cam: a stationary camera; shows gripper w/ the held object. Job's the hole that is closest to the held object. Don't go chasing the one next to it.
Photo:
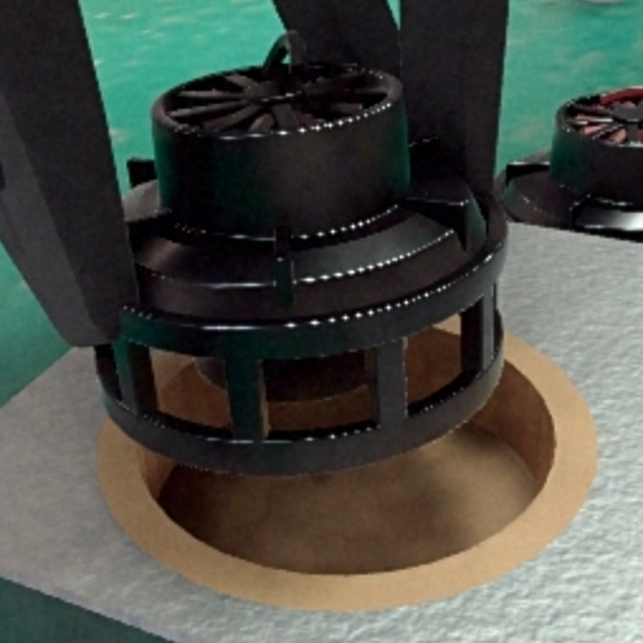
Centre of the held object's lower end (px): (300, 358)
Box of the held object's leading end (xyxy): [101, 272, 503, 478]
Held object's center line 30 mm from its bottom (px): (271, 46)
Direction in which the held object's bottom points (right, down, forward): [0.08, 0.88, 0.47]
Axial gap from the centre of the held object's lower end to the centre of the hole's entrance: 5 mm
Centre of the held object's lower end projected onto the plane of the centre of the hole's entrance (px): (302, 397)

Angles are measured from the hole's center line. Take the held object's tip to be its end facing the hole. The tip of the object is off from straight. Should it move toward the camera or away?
away

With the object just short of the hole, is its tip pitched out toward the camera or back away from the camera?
Out toward the camera

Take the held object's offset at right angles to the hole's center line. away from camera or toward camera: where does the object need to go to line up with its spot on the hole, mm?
toward camera, 5 mm

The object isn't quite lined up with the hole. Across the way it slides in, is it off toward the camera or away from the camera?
away

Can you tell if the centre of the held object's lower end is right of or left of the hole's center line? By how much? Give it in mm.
Left, 4 mm

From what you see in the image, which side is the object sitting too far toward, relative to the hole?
The left
